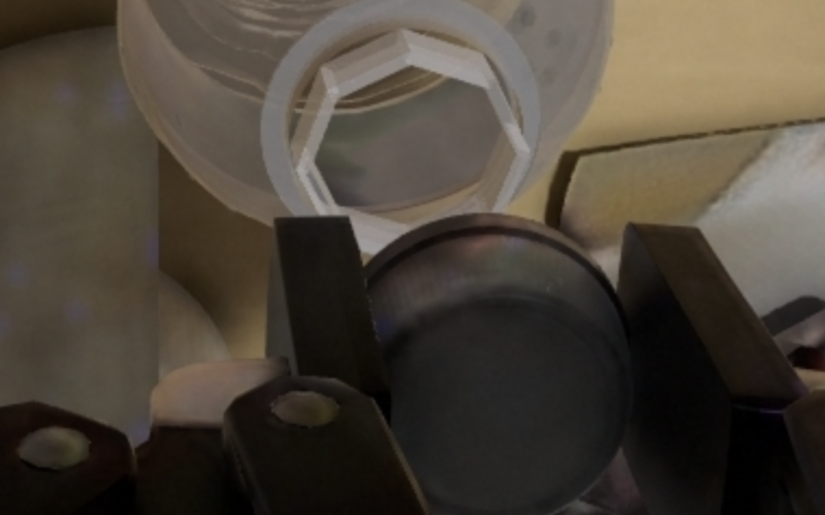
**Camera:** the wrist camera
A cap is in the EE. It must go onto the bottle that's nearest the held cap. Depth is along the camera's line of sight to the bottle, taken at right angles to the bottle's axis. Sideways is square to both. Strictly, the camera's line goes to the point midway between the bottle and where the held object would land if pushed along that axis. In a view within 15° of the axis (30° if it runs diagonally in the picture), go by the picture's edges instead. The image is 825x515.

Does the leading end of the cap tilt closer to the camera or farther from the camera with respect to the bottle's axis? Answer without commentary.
farther
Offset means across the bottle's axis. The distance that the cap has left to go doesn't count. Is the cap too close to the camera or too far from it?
Too far
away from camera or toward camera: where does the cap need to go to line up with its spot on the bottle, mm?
toward camera, 13.6 mm
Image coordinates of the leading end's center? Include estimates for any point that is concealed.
(477,352)
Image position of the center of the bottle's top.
(413,161)
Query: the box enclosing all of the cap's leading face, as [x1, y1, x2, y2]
[329, 213, 626, 484]
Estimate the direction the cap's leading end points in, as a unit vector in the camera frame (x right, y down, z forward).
[-0.01, -0.31, 0.95]
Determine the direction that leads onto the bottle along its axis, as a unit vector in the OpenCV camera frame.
[-0.03, -0.35, 0.94]
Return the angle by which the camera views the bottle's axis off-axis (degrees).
26°
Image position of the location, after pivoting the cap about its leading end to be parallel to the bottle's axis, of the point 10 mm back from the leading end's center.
(496,408)
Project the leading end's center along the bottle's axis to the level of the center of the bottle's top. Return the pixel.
(448,270)
